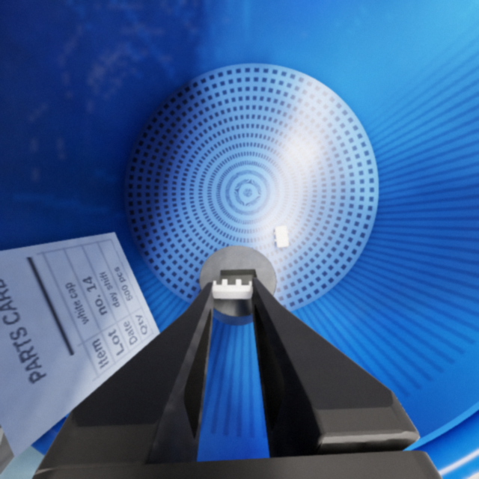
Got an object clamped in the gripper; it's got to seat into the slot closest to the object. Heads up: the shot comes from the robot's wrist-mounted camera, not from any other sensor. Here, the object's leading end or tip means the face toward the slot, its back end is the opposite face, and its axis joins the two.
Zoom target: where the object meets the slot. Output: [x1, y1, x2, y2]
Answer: [170, 250, 290, 370]
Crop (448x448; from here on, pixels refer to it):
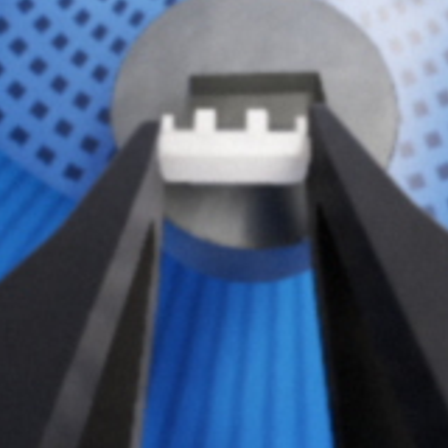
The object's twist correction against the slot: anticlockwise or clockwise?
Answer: The twist correction is anticlockwise.
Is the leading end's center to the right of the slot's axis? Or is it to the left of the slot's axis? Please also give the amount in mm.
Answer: 3.0 mm left
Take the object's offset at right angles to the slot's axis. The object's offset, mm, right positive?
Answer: -3.0 mm
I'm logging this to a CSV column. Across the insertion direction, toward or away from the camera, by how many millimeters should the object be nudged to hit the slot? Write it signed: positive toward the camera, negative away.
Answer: -18.3
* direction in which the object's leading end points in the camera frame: [-0.03, 0.60, 0.80]
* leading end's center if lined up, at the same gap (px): (258, 72)
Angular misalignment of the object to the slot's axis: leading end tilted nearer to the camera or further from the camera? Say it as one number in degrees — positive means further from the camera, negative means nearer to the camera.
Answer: +1
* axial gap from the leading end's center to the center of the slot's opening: 10.1 mm
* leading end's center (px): (233, 166)
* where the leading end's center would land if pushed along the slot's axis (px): (232, 187)
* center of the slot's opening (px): (255, 97)
